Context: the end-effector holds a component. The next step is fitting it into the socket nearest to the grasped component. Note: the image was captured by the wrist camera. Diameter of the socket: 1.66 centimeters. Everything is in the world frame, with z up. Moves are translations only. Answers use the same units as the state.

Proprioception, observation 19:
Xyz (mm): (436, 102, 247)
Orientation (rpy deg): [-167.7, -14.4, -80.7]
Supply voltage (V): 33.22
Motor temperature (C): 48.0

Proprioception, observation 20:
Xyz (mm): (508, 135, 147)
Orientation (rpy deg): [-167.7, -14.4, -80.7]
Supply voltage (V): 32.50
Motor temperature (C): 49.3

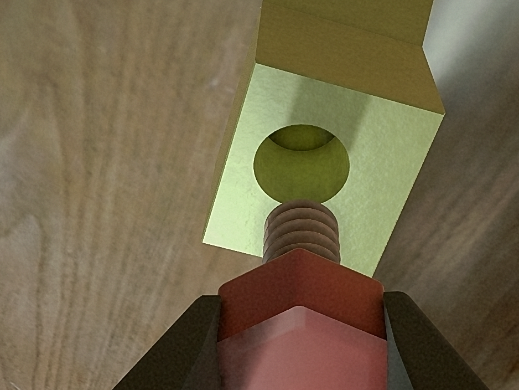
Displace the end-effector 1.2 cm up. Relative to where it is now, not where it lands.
(0, 0, 12)

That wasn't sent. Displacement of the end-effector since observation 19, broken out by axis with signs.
(72, 33, -100)

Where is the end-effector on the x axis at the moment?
508 mm
